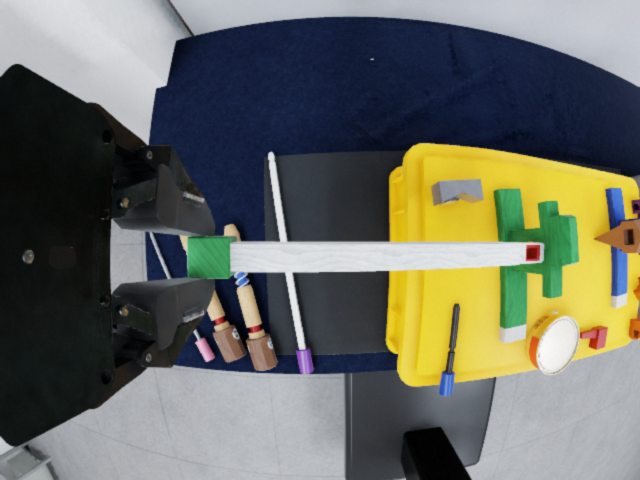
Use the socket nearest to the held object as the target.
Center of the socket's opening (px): x=628, y=237
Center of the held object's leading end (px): x=539, y=252
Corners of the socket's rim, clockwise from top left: x=623, y=229, x=632, y=228, x=634, y=244, x=624, y=245
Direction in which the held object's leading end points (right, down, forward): [0.99, 0.00, 0.12]
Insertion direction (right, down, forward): [1.00, -0.09, -0.05]
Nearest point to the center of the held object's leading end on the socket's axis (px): x=537, y=251
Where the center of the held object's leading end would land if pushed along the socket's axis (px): x=629, y=237
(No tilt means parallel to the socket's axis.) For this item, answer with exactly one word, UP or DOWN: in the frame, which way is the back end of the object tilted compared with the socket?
UP
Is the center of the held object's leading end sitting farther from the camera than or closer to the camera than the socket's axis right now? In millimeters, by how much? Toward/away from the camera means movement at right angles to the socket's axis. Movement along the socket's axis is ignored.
Closer, 2.2 mm
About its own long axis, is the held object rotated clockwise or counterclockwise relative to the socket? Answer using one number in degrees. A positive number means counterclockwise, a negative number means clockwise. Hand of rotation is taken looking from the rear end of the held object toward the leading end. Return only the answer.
-4
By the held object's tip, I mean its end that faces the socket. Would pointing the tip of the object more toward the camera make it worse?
No
